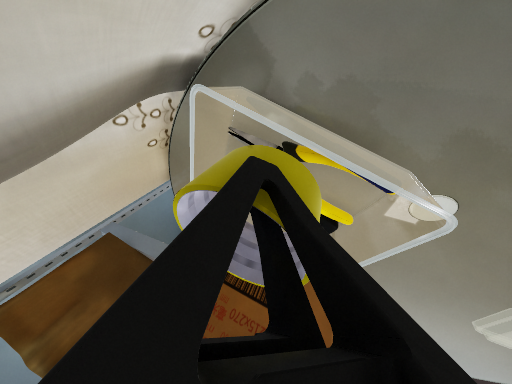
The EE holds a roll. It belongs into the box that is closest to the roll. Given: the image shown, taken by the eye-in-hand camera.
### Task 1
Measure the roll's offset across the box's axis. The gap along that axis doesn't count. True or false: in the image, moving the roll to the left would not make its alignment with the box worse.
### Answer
False
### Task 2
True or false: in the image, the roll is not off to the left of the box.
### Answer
False
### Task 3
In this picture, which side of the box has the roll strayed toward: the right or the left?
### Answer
It has strayed toward the left.
